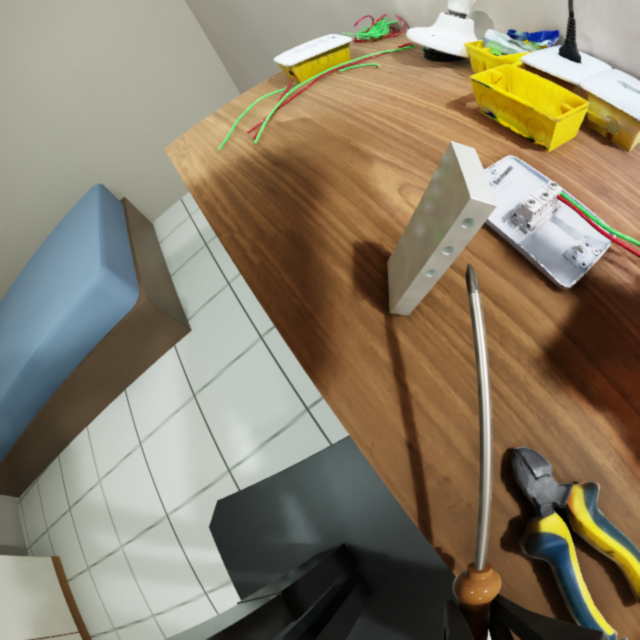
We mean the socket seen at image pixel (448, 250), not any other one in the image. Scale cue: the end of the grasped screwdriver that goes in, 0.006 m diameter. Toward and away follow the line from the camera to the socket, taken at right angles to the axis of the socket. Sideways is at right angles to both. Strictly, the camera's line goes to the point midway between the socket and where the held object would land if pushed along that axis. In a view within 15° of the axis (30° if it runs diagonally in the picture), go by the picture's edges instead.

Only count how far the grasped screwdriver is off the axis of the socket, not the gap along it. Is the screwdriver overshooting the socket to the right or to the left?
right

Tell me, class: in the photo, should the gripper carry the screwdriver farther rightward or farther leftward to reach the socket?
It should carry it farther leftward.

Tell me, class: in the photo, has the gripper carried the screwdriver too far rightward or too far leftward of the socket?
It has carried it too far rightward.

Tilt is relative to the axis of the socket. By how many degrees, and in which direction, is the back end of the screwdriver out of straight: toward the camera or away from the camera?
13°, away from the camera

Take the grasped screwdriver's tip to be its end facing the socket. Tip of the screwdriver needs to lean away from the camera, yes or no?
Yes

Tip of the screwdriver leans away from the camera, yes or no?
No
